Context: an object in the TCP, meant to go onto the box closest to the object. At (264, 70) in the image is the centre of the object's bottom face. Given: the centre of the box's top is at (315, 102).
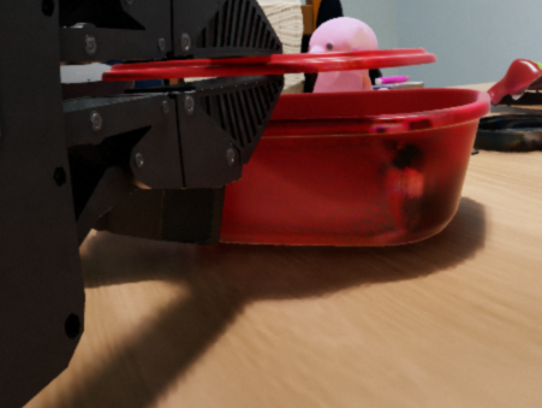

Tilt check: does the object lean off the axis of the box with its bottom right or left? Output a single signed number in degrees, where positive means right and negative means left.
-1
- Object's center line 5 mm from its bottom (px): (263, 59)
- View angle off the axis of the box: 85°
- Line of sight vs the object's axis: 89°
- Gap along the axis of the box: 16.7 mm
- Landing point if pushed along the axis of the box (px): (266, 106)
